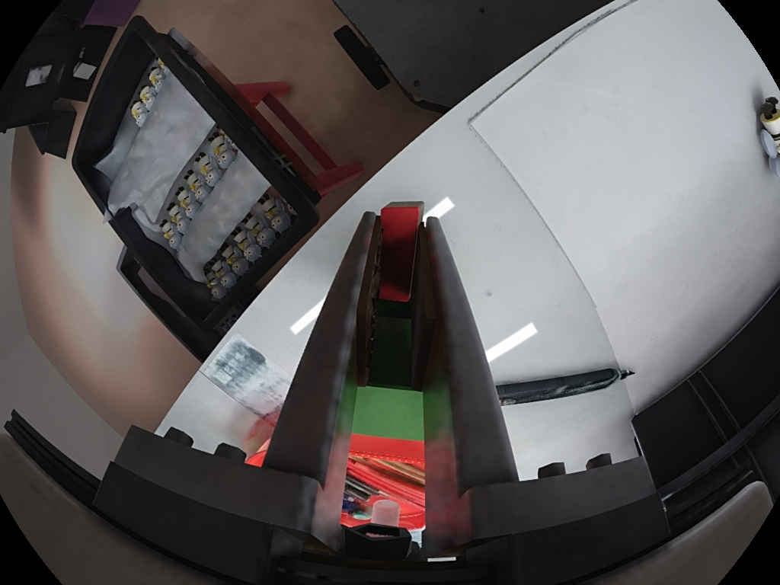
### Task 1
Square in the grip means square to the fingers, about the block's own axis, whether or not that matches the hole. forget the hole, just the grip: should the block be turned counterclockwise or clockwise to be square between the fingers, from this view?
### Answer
counterclockwise
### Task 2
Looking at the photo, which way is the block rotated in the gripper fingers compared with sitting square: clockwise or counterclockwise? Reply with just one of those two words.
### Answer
clockwise
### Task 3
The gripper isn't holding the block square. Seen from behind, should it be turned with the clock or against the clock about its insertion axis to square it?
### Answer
It should be turned against the clock.
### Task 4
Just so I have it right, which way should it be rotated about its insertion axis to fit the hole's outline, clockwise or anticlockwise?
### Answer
Anticlockwise
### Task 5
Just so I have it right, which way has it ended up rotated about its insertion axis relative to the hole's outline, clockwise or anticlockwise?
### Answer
Clockwise
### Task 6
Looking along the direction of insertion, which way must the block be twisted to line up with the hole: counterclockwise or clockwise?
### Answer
counterclockwise
